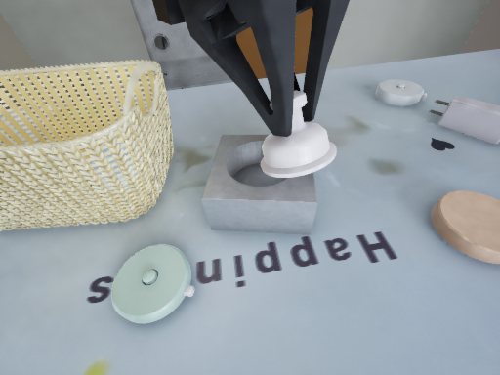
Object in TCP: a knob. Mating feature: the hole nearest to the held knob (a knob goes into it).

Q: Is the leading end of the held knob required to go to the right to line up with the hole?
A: No
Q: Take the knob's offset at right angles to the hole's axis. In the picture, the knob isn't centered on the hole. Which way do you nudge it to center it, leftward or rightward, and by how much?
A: Leftward, 28 mm
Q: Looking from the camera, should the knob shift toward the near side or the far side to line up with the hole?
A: Far side
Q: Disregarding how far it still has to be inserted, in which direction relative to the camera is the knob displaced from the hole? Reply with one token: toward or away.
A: toward
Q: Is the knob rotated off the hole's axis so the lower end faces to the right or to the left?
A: Right
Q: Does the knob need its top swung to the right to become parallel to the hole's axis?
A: Yes
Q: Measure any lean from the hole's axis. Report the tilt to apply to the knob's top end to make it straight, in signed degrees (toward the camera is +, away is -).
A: +15°
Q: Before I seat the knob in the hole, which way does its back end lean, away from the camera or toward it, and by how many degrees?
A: Away from the camera, by 15 degrees.
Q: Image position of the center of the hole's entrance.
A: (260, 161)
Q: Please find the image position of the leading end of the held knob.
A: (297, 158)
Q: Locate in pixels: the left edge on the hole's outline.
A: (226, 160)
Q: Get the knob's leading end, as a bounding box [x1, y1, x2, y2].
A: [261, 143, 336, 177]
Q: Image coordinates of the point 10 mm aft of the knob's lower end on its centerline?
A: (294, 145)
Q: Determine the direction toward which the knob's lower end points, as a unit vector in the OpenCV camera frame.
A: [0.29, 0.84, 0.47]
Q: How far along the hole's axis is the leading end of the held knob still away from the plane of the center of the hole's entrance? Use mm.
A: 15 mm
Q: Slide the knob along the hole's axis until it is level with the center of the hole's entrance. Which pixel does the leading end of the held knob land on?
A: (295, 174)
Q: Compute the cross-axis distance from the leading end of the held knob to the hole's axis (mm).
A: 31
